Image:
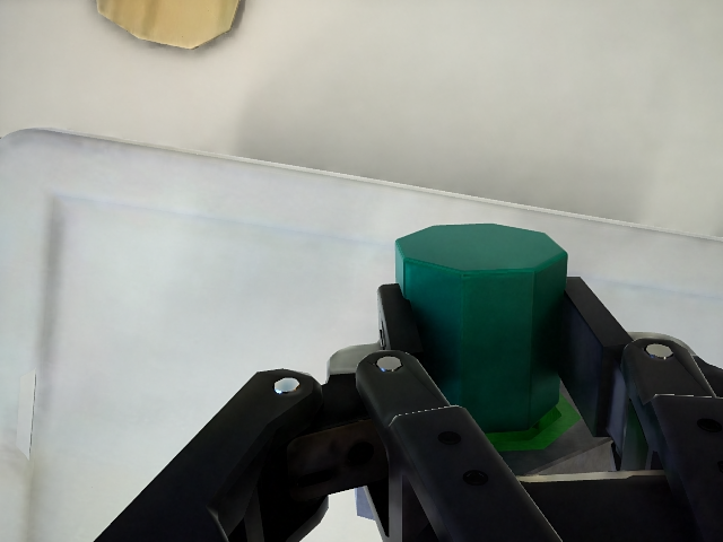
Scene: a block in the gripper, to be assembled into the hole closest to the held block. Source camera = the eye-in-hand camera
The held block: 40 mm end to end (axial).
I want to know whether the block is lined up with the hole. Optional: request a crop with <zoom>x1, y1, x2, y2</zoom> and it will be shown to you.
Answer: <zoom>330, 172, 700, 542</zoom>
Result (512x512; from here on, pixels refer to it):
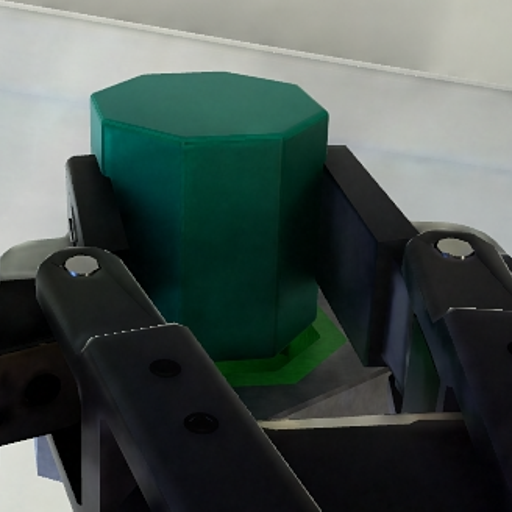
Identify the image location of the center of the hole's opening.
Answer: (199, 321)
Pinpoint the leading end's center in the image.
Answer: (200, 308)
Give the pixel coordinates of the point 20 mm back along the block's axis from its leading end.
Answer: (203, 208)
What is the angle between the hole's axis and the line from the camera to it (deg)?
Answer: 64.9
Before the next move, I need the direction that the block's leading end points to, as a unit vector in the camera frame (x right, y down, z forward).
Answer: [0.03, 0.94, 0.34]
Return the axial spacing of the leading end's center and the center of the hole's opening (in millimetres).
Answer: 1.9
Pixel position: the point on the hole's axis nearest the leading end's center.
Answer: (200, 311)
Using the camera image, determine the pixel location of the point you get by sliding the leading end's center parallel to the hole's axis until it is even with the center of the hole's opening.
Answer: (200, 317)
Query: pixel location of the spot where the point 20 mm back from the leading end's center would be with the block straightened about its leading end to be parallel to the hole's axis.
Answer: (204, 204)
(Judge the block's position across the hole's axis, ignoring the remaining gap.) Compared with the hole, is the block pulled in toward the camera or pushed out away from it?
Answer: Pushed out
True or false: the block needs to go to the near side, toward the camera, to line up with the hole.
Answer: True
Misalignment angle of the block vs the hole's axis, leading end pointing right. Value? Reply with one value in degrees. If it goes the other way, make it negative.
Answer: 0.4
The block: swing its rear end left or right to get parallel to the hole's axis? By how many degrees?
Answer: 0.4° right
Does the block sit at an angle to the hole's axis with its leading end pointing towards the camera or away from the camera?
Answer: away
